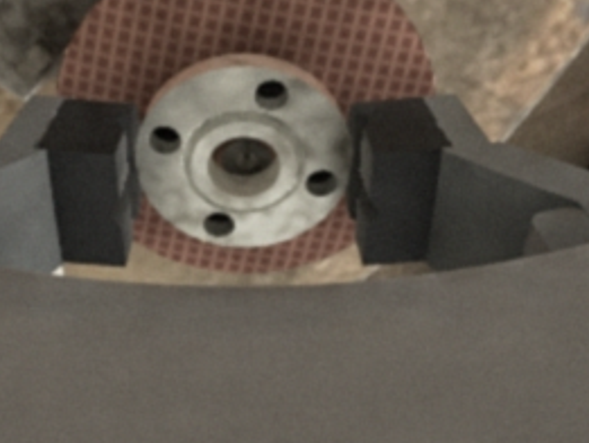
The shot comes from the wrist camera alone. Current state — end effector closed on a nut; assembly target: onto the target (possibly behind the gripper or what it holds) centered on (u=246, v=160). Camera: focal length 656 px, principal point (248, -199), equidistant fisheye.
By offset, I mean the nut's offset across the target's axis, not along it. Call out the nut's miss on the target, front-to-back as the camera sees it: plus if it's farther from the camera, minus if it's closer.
-3 mm

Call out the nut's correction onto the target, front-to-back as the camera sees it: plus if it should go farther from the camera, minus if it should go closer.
+3 mm

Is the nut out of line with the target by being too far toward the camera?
Yes
